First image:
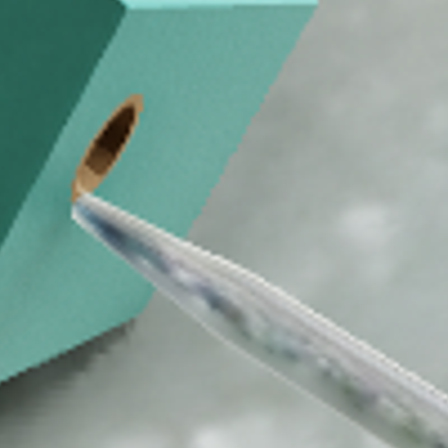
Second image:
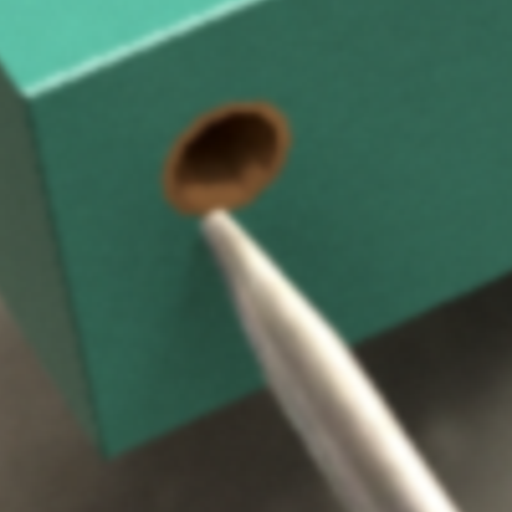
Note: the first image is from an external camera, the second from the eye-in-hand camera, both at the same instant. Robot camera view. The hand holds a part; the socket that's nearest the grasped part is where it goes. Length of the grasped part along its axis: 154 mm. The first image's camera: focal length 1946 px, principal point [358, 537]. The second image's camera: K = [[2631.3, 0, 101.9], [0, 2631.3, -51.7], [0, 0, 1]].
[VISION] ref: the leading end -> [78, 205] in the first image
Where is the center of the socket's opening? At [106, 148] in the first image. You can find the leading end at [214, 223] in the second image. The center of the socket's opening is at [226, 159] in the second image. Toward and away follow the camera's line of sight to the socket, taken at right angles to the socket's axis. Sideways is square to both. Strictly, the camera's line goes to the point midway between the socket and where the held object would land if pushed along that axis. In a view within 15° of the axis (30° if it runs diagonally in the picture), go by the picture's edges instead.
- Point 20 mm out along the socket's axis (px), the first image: [335, 300]
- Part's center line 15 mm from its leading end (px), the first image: [250, 315]
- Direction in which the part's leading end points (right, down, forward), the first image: [-0.83, -0.54, 0.11]
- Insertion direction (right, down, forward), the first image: [-0.83, -0.55, 0.04]
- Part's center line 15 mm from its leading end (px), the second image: [312, 372]
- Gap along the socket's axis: 0.7 mm
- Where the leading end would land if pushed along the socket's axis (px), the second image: [209, 217]
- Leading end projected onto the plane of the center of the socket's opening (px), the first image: [71, 200]

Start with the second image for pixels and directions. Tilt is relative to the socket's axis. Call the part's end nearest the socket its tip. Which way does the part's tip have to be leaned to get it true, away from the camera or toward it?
Toward

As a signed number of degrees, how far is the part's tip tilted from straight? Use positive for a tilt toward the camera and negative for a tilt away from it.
-3.3°

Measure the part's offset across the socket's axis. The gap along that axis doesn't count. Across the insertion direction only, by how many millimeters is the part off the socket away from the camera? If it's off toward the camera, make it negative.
+3.4 mm

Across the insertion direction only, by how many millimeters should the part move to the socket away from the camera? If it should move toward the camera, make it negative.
-3.4 mm

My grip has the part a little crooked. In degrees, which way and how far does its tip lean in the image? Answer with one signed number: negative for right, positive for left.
-2.7°

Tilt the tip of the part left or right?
Left

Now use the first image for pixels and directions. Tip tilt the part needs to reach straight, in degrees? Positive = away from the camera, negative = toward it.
-4.1°
